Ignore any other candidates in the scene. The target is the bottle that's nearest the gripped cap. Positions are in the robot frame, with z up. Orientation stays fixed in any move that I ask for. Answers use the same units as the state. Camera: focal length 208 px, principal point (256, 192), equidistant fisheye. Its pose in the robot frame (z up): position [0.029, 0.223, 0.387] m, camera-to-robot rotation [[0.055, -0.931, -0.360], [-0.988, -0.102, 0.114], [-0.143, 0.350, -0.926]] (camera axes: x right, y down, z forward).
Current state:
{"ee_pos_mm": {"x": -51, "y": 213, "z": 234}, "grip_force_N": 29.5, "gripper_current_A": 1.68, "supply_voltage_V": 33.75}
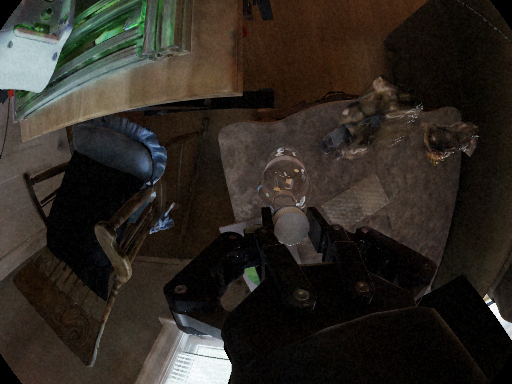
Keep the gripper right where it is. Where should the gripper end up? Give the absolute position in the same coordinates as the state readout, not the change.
{"x": -51, "y": 213, "z": 234}
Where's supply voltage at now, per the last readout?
33.75 V
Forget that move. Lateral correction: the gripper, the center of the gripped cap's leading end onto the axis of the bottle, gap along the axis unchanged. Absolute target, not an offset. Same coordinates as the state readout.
{"x": -53, "y": 218, "z": 234}
